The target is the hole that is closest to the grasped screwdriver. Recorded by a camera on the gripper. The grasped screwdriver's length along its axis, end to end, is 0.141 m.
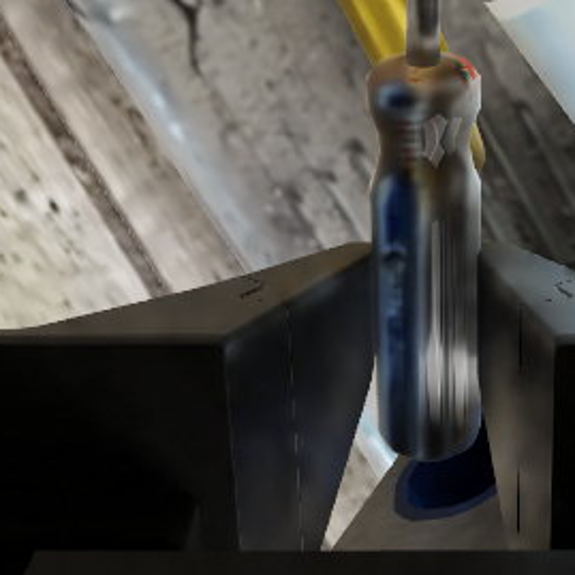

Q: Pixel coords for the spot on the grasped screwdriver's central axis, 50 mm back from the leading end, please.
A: (426, 112)
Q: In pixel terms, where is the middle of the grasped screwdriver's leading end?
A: (429, 445)
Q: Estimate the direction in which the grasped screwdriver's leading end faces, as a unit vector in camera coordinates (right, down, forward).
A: [-0.02, 0.93, 0.38]
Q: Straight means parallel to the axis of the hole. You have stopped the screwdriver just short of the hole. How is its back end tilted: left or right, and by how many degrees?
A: Right, 25°
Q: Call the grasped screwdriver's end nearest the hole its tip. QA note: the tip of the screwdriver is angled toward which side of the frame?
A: Left
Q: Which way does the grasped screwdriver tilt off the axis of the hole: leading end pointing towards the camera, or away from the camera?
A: Away
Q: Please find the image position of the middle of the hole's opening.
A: (467, 461)
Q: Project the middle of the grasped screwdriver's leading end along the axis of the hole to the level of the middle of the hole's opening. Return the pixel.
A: (445, 472)
